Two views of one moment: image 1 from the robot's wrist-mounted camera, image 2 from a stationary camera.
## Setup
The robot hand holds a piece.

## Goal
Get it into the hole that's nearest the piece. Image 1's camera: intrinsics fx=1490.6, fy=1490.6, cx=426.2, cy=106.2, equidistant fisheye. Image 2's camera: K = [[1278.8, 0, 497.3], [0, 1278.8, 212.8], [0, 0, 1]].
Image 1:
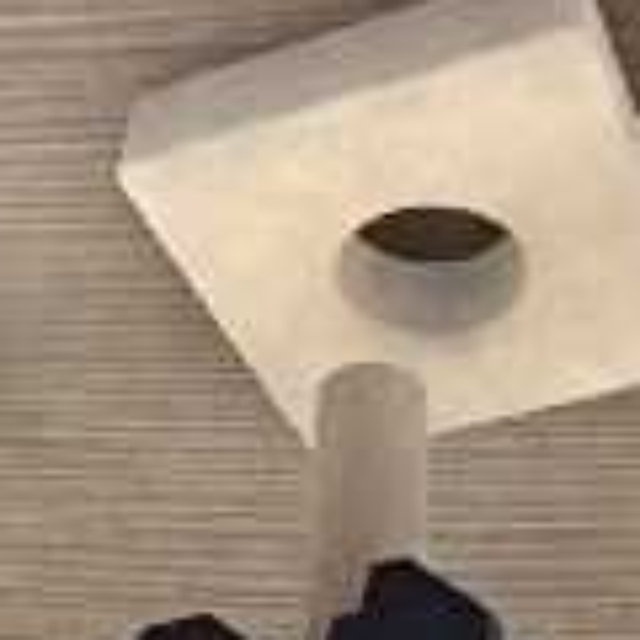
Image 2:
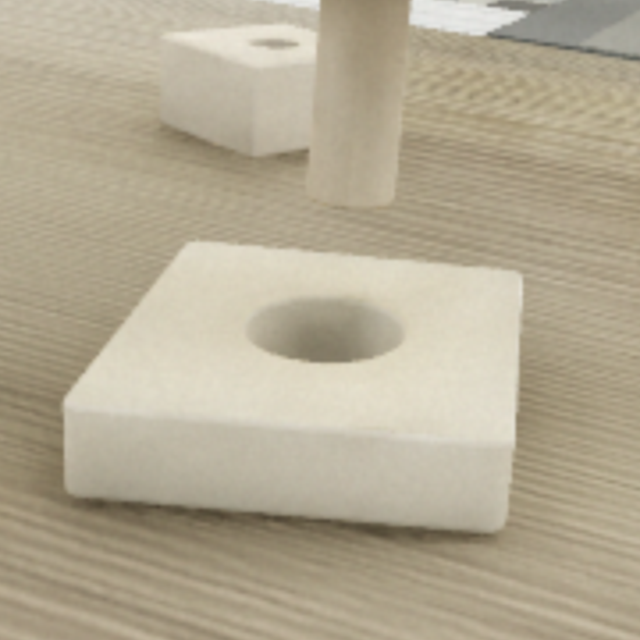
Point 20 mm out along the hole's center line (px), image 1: (430, 455)
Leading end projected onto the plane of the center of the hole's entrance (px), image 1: (378, 239)

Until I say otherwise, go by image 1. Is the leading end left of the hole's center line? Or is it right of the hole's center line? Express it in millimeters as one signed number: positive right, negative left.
-5

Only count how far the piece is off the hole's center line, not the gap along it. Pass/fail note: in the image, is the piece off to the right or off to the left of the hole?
Off to the left
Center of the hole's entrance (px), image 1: (431, 278)

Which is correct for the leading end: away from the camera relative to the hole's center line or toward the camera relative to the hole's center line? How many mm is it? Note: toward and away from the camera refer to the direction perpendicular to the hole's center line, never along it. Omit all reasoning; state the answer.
Toward, 5 mm
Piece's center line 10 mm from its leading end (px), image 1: (369, 494)
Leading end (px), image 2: (349, 200)
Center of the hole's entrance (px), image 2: (325, 325)
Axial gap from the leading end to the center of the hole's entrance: 17 mm
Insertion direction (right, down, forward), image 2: [-0.09, 0.94, 0.32]
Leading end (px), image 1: (372, 389)
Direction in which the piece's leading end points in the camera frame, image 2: [-0.11, 0.96, 0.26]
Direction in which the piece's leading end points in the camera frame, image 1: [0.00, -0.70, 0.72]
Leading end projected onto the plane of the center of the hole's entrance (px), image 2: (341, 352)
